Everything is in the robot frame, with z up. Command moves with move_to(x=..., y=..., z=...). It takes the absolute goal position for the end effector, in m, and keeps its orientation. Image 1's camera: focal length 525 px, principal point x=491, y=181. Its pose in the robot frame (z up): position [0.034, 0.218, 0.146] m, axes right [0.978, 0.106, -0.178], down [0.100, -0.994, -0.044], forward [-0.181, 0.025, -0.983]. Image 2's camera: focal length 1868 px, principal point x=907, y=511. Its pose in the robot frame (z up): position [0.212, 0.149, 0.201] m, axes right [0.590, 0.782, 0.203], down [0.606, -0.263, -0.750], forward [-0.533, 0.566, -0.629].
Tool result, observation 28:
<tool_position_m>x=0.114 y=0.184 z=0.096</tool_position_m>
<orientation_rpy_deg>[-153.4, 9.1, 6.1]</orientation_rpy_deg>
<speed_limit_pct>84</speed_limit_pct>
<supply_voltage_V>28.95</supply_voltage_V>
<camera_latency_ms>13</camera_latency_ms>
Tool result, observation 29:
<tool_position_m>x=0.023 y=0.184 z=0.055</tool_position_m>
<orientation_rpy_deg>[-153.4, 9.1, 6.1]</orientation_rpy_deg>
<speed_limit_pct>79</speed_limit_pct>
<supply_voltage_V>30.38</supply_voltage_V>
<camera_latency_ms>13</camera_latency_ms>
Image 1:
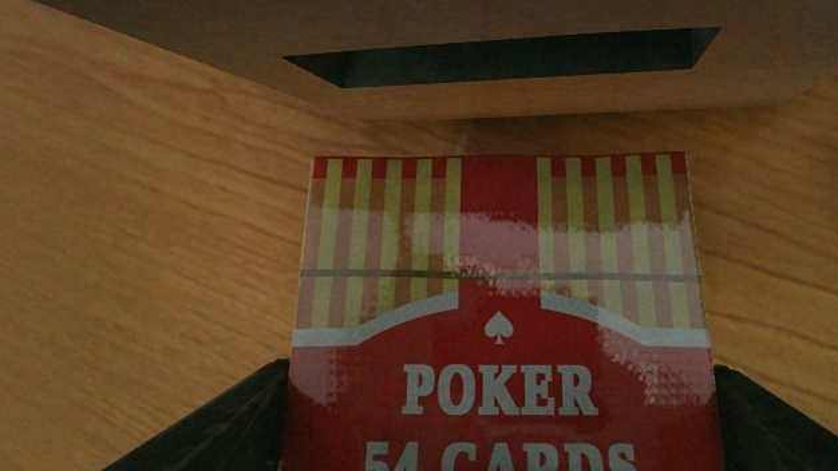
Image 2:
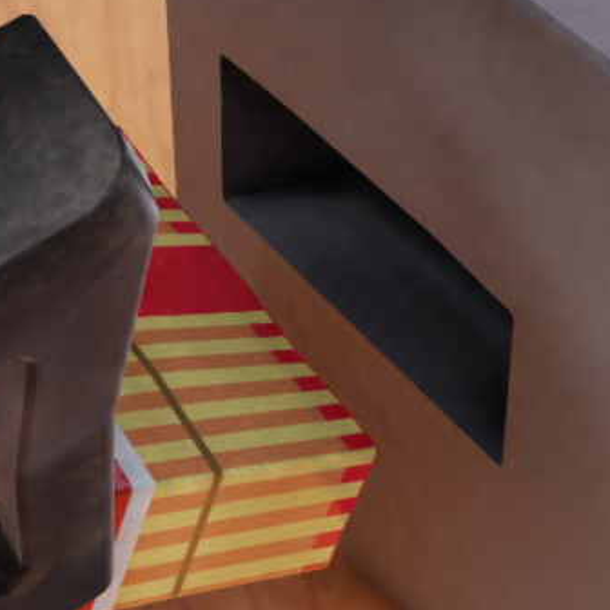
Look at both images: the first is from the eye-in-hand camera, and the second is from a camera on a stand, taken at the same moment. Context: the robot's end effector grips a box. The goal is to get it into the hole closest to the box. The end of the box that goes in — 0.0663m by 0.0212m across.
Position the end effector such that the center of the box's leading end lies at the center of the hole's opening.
move_to(x=0.022, y=0.202, z=0.064)
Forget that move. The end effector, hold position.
move_to(x=0.023, y=0.184, z=0.055)
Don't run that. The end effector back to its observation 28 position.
move_to(x=0.114, y=0.184, z=0.096)
